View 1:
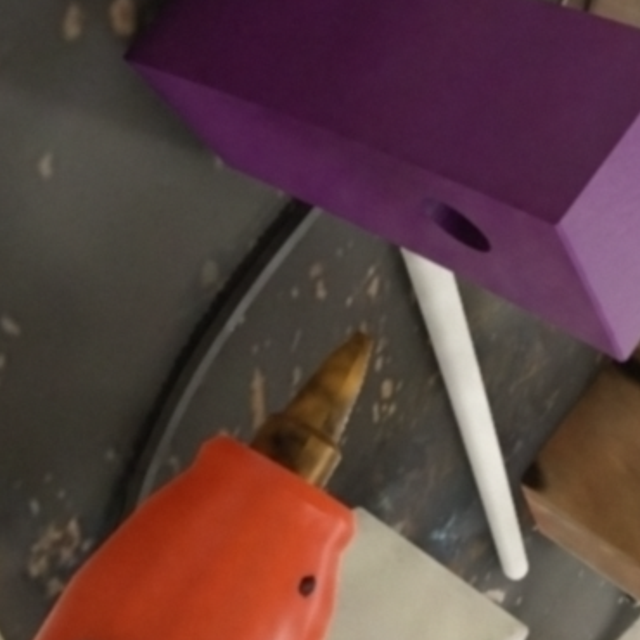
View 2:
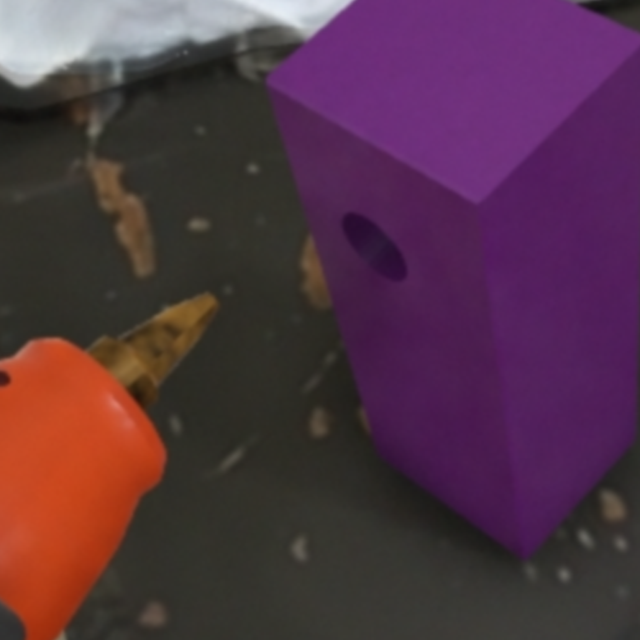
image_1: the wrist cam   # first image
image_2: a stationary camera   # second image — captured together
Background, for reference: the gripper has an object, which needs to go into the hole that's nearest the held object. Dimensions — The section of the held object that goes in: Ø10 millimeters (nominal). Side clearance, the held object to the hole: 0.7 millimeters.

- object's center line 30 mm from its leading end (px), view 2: x=27, y=454
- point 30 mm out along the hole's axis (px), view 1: x=319, y=405

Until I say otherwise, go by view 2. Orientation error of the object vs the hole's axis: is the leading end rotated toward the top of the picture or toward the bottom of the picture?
down

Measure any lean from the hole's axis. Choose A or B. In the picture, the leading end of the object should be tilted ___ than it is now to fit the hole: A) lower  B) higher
B
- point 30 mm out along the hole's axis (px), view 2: x=210, y=405
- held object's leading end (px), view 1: x=364, y=335
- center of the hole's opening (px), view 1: x=455, y=224
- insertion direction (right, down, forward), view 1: [0.60, -0.80, -0.06]

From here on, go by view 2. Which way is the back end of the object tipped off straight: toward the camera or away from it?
The back end is tipped toward the camera.
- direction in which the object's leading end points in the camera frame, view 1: [0.51, -0.86, -0.01]

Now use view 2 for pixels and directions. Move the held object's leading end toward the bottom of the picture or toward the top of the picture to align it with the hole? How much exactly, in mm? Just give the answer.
down, 9 mm

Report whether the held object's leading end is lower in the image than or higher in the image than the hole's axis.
higher
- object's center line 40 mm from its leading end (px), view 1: x=193, y=624
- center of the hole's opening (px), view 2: x=374, y=247
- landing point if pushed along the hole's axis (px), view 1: x=463, y=205
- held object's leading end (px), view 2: x=212, y=300
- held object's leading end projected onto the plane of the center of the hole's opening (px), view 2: x=324, y=195

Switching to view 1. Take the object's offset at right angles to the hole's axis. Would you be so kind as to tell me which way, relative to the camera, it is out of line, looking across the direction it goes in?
Toward the camera

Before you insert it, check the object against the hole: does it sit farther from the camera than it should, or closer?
Closer

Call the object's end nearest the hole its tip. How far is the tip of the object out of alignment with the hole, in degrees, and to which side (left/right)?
6 degrees, left

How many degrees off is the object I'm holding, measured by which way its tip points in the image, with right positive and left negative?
-6°
